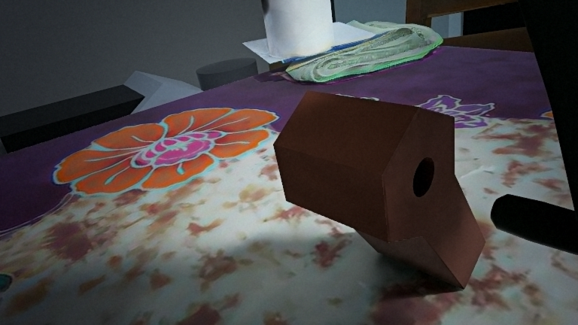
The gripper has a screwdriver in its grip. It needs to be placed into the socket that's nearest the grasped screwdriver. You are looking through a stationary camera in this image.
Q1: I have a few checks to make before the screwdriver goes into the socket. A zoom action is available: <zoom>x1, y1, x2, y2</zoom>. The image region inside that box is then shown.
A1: <zoom>328, 50, 578, 300</zoom>
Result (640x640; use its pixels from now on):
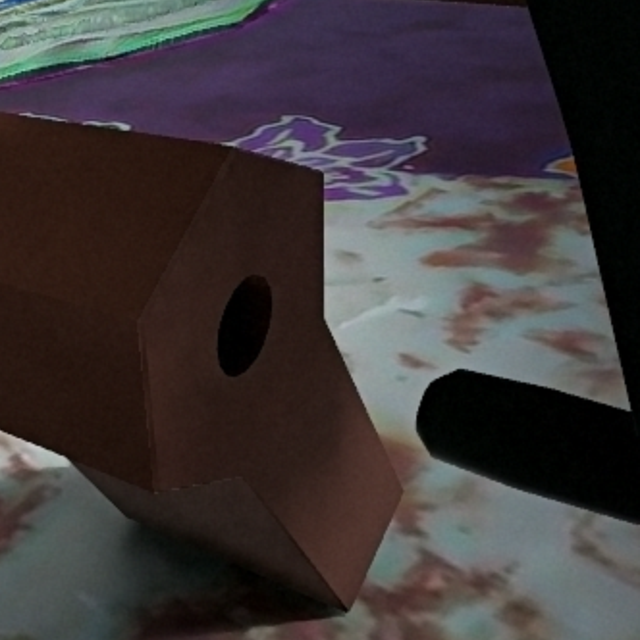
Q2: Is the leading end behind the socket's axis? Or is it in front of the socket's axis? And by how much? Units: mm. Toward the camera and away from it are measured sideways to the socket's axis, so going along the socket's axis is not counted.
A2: in front, 8.0 mm
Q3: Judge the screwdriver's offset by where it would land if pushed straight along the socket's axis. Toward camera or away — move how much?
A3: 8.0 mm away from the camera.
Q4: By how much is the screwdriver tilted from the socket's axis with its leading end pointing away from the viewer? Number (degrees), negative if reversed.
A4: -1.4
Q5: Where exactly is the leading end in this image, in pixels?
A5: (427, 407)
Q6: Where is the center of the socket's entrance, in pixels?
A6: (245, 325)
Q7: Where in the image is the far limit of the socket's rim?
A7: (268, 332)
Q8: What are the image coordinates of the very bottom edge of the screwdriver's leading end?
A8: (415, 448)
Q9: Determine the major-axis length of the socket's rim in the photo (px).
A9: 106 px
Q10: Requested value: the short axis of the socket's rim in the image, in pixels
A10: 48 px
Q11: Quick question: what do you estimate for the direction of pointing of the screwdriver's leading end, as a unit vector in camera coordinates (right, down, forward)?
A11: [-0.71, -0.23, 0.66]
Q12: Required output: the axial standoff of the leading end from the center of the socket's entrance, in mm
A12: 25.2 mm
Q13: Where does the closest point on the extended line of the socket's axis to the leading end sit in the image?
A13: (459, 383)
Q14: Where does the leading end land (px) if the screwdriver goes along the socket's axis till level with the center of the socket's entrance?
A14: (207, 344)
